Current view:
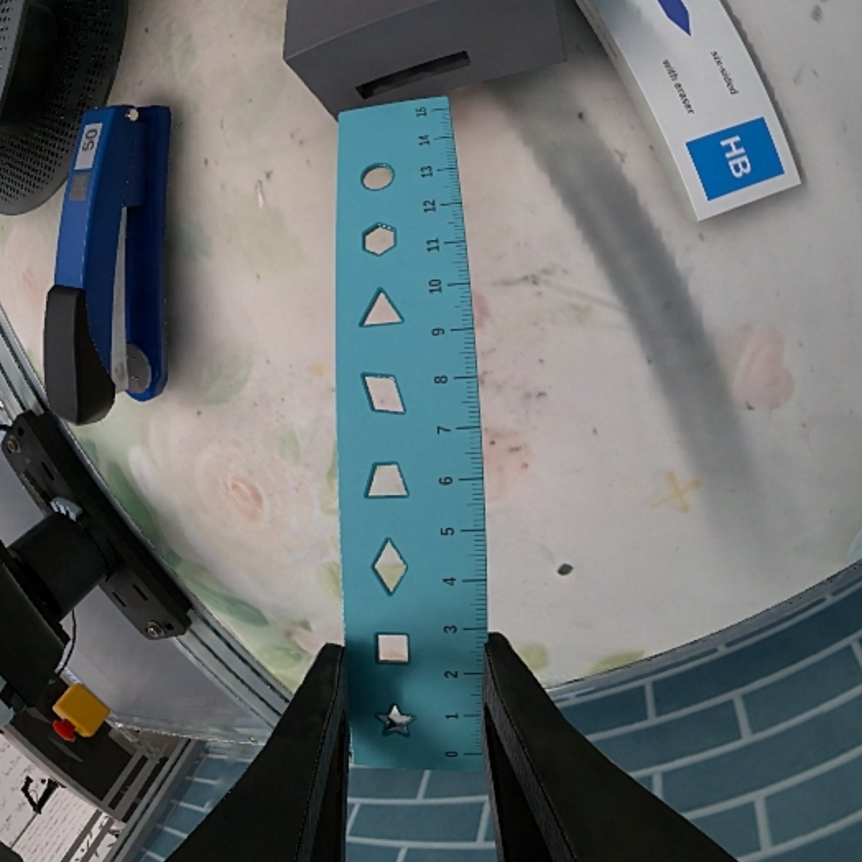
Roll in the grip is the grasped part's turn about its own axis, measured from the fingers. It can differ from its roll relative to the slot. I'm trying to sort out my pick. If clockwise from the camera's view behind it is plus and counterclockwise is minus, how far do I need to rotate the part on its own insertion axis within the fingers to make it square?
11°
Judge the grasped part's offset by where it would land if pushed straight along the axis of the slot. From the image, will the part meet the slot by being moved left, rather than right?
No
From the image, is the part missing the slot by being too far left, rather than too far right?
Yes
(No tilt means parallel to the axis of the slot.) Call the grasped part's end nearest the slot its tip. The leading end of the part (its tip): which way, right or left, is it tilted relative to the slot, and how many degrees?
Right, 4°
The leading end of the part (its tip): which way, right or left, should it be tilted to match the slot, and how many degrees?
Left, 4°
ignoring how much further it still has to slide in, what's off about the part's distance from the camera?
it's too close
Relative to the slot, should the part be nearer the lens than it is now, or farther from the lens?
Farther
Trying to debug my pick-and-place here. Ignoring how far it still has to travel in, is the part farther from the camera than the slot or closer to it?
Closer
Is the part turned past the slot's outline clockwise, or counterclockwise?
clockwise
